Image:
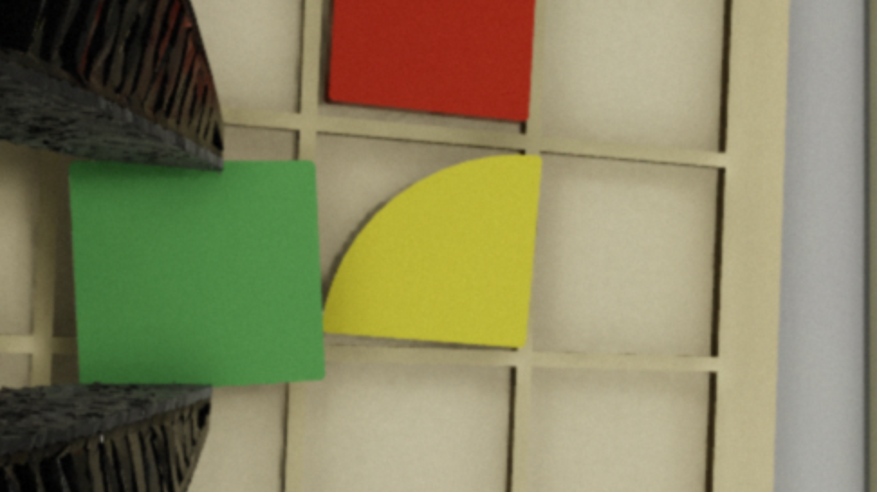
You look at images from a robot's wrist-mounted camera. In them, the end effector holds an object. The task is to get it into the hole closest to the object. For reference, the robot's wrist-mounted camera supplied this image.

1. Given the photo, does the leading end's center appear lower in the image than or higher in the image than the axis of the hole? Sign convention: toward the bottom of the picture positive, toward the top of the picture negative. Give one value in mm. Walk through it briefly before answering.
Leading end at [197, 274], hole at [180, 229]
Gap along the axis ≈ 14.9 mm
Pushed straight in, it lands at [188, 275]
Its miss has a component of 45.8 px toward the bottom of the picture
Scale that way ≈ 7.87 px/mm
Offset = 45.8 / 7.87 = 5.8 mm
Answer: 5.8
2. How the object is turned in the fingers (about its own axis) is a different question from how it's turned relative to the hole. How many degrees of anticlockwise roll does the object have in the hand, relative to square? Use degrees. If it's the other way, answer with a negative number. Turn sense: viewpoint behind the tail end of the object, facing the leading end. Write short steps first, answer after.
Across its leading end, its midline runs from [192, 163] to [203, 385]
Square in the fingers, that would run from [203, 164] to [192, 385]
So it's rolled about 5° anticlockwise
Answer: 5
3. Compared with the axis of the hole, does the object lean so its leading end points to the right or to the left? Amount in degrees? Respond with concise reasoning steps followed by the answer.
Leading end at [197, 274]
10 mm back along its center line: [205, 273]
If it were straight, that would be at [204, 274]
The difference has a component of 1.1 px to the right
At about 9.54 px/mm, that's 1.1 / 9.54 = 0.1 mm
Its tail end leans asin(0.1 / 10) = 1° that way, so its leading end points to the left
Answer: left, 1°
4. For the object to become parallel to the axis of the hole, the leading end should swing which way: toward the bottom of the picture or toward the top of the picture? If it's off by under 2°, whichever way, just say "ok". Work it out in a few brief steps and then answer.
Leading end at [197, 274]
10 mm back along its center line: [205, 273]
If it were straight, that would be at [204, 274]
The difference has a component of 0.1 px toward the top of the picture
At about 8.8 px/mm, that's 0.1 / 8.8 = 0.0 mm
Its tail end leans asin(0.0 / 10) = 0° that way
Answer: ok
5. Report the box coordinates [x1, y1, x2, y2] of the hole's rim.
[50, 107, 301, 344]
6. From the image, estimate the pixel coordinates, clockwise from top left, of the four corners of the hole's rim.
[61, 107], [301, 128], [291, 344], [50, 337]
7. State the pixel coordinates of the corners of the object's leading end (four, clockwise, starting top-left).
[67, 164], [309, 163], [319, 378], [79, 392]
